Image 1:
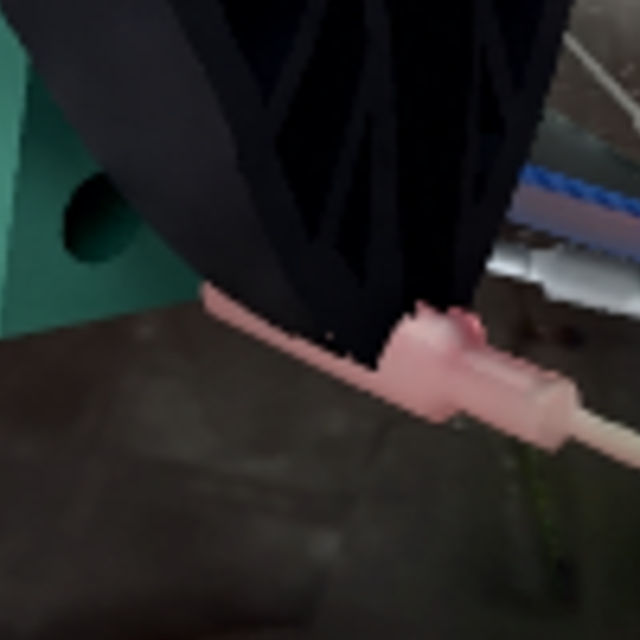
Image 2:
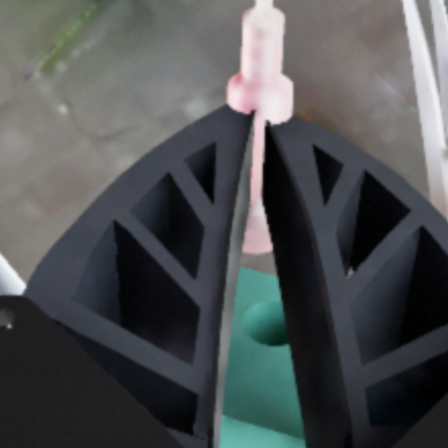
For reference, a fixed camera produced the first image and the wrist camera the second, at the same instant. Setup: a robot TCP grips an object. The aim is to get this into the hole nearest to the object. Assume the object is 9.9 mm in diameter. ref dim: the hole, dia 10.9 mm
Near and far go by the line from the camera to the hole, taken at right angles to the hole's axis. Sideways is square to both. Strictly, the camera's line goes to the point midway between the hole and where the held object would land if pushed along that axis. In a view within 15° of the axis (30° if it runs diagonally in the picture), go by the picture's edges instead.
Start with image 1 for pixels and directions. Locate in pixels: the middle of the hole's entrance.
[103, 217]

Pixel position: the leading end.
[238, 273]

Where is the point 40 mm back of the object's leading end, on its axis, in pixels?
[554, 413]

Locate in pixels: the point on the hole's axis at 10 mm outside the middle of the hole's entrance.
[159, 242]

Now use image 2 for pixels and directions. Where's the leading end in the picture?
[254, 234]

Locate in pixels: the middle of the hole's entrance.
[273, 323]

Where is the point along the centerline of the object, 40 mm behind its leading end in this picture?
[263, 18]

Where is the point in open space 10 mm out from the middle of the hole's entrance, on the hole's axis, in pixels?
[277, 280]

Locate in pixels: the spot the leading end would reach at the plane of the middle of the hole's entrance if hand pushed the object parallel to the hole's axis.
[248, 308]

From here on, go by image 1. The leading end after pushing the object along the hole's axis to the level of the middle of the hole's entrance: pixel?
[139, 228]

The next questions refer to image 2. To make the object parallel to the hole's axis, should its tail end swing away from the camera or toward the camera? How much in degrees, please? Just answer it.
Toward, 1°

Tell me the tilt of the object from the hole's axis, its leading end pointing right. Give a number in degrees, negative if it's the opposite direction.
1

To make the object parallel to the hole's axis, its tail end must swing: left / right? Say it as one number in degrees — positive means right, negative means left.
1

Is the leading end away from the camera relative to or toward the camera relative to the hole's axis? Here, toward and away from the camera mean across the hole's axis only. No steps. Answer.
Away

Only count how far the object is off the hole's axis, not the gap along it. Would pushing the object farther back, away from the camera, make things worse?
Yes

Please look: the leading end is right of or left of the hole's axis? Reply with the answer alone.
Left

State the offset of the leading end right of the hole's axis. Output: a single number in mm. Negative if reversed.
-5
